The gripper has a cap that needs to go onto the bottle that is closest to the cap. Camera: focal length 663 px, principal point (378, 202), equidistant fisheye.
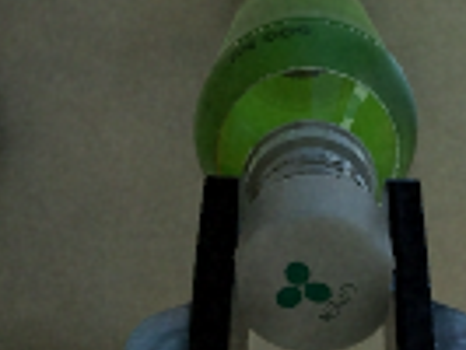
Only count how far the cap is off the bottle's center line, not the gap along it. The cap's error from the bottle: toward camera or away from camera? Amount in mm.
Toward camera, 2.2 mm.
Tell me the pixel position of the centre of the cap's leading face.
(315, 242)
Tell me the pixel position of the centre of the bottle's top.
(311, 223)
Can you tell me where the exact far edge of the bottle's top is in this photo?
(315, 273)
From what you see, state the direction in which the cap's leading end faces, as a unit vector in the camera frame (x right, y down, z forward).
[-0.06, -0.43, 0.90]
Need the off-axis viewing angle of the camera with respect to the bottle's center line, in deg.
28°
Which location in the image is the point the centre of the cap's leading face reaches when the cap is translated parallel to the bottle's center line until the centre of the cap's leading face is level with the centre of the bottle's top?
(313, 214)
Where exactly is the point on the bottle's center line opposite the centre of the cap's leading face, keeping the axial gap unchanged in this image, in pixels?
(313, 252)
